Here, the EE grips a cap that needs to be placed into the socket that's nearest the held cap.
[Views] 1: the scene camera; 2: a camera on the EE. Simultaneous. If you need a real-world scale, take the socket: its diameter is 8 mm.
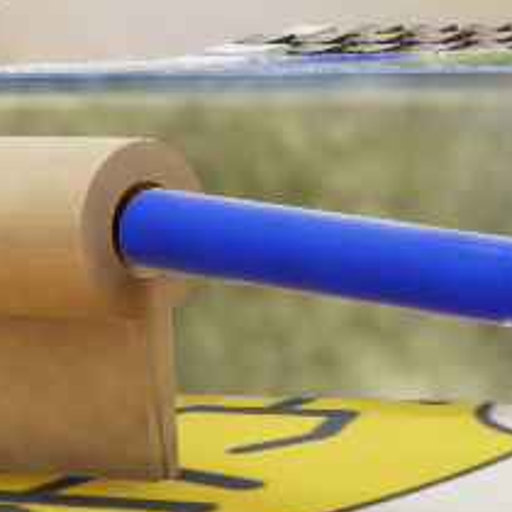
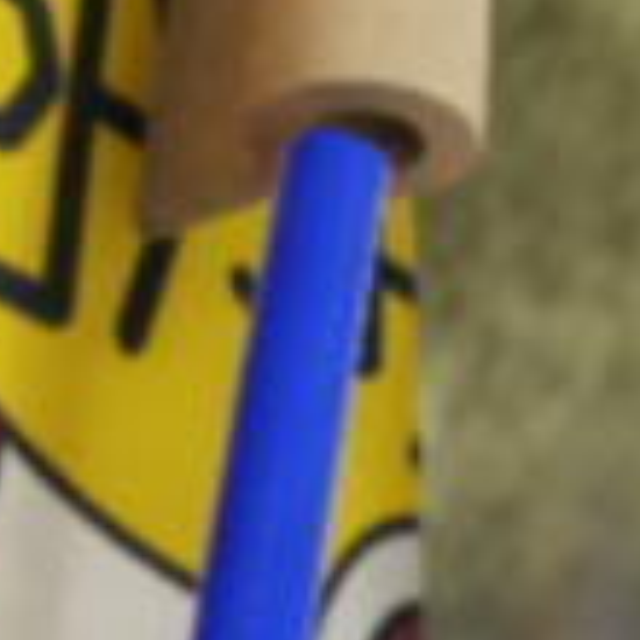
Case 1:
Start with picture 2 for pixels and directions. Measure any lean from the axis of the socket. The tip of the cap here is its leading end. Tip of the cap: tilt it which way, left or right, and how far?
5° to the left
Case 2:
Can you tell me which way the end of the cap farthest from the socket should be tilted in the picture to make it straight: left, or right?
Right
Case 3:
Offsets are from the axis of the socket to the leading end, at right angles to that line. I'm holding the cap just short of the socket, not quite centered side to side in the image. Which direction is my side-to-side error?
Leftward.
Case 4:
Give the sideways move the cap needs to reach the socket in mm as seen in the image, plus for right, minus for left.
+2 mm
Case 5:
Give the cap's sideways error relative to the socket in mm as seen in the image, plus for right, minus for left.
-2 mm
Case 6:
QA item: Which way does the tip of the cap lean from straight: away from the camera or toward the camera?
The tip leans 3° toward the camera.
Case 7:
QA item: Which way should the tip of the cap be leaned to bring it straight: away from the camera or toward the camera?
The tip should be leaned 3° away from the camera.
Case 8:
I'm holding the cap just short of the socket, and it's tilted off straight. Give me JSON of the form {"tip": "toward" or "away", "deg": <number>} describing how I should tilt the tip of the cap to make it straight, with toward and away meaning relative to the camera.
{"tip": "away", "deg": 3}
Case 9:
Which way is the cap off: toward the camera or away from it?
Toward the camera, 2 mm.
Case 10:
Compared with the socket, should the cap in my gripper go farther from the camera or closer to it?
It should go farther from the camera.
